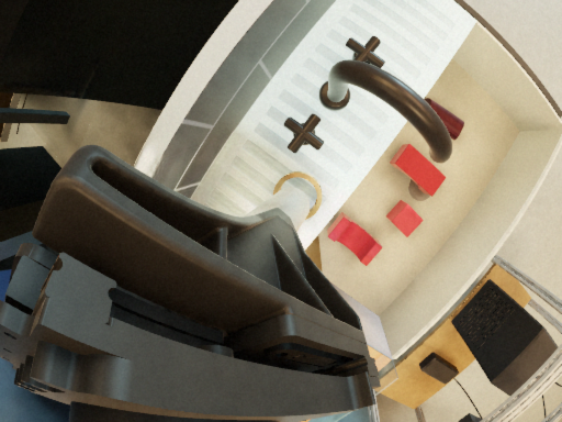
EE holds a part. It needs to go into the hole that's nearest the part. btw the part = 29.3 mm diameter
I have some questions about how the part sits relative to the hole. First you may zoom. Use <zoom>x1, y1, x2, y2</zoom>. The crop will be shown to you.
<zoom>230, 140, 340, 250</zoom>
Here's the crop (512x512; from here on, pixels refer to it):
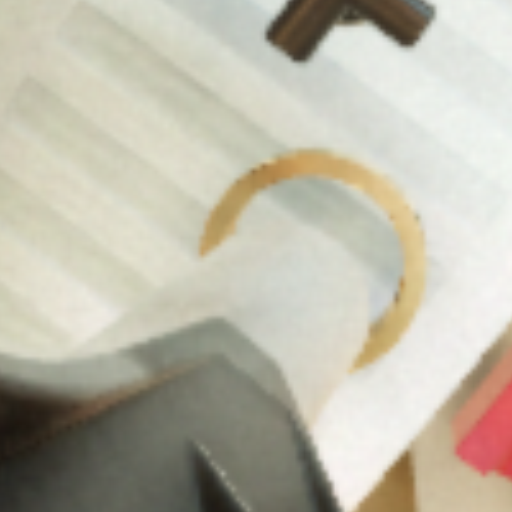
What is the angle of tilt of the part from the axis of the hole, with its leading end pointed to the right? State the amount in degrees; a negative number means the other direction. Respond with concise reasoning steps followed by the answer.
Leading end at (283, 307)
10 mm back along its center line: (269, 322)
If it were straight, that would be at (277, 319)
The difference has a component of 8.6 px to the left
At about 6.28 px/mm, that's 8.6 / 6.28 = 1.4 mm
Its tail end leans asin(1.4 / 10) = 8° that way, so its leading end points to the right
Final answer: 8
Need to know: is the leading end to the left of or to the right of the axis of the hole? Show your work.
Leading end at (283, 307), hole at (312, 268)
Gap along the axis ≈ 14.5 mm
Pushed straight in, it lands at (291, 292)
Its miss has a component of 20.2 px to the left
Scale that way ≈ 5.65 px/mm
Offset = 20.2 / 5.65 = 3.6 mm
Final answer: Left
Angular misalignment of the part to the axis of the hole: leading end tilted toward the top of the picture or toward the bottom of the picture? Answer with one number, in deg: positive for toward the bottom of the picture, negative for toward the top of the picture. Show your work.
Leading end at (283, 307)
10 mm back along its center line: (269, 322)
If it were straight, that would be at (277, 319)
The difference has a component of 3.9 px toward the bottom of the picture
At about 6.18 px/mm, that's 3.9 / 6.18 = 0.6 mm
Its tail end leans asin(0.6 / 10) = 3° that way, so its leading end points toward the top of the picture
Final answer: -3
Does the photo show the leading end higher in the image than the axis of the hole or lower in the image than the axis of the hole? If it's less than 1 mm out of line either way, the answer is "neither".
Lower
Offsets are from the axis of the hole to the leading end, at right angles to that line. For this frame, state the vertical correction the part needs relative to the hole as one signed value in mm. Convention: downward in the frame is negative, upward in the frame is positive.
+4.4 mm
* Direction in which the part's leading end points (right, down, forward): [0.27, -0.26, 0.93]
